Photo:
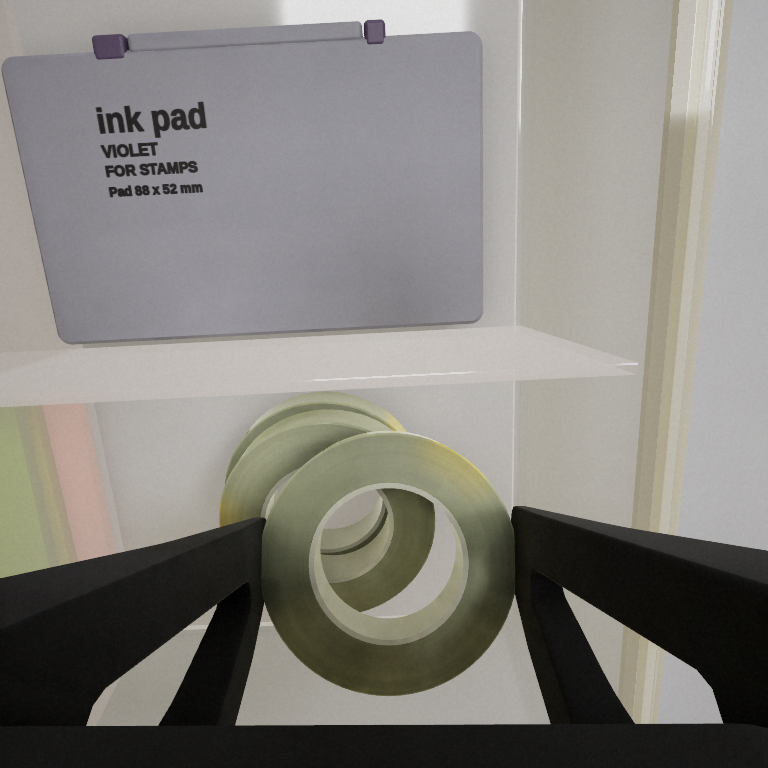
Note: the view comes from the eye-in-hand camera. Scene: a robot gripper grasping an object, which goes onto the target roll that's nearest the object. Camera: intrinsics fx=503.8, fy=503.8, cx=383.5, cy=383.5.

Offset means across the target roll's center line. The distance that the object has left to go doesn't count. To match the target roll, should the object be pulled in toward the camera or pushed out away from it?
Pushed out

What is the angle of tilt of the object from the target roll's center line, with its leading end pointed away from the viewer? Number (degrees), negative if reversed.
17

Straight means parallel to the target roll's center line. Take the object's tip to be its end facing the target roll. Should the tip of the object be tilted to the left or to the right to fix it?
The tip should be tilted to the left.

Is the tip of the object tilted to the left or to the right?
The tip is tilted to the right.
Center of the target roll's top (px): (327, 525)
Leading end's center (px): (388, 549)
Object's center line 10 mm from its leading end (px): (388, 563)
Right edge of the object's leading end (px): (505, 558)
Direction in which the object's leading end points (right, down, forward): [-0.01, 0.05, 1.00]
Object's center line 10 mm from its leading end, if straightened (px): (388, 577)
